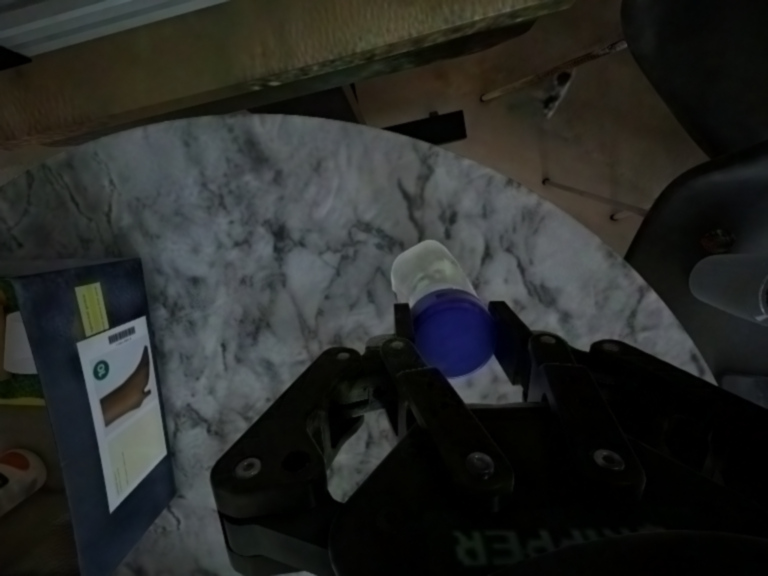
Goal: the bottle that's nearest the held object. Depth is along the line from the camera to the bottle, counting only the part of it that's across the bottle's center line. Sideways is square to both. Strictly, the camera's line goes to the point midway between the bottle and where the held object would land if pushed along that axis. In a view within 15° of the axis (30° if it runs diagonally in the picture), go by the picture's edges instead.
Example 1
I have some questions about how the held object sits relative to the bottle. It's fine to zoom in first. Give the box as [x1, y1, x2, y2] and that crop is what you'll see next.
[380, 240, 540, 400]
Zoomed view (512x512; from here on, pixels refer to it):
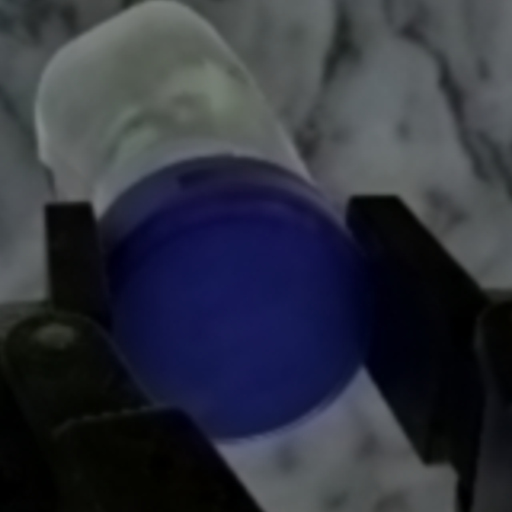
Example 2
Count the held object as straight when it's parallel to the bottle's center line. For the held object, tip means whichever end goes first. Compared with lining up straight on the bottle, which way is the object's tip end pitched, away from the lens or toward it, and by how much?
Toward the lens, 11°
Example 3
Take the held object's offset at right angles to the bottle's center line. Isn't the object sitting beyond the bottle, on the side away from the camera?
No
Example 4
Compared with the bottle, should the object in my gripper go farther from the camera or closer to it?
It should go farther from the camera.
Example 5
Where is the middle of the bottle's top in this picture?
(200, 245)
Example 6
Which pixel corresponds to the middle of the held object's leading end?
(212, 274)
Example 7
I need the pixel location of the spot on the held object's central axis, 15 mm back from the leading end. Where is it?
(231, 325)
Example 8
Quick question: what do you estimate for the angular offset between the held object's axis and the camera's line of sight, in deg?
29°
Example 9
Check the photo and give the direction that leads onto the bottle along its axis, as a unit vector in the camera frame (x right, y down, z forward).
[0.06, -0.19, 0.98]
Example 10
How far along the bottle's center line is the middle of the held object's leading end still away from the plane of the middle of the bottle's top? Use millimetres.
34.6 mm
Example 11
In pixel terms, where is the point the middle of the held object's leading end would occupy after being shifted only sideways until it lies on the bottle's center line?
(223, 308)
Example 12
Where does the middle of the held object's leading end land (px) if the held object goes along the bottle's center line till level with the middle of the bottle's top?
(191, 217)
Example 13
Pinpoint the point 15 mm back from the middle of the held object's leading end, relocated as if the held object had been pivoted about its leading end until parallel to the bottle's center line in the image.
(225, 307)
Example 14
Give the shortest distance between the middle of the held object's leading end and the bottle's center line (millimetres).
5.6 mm
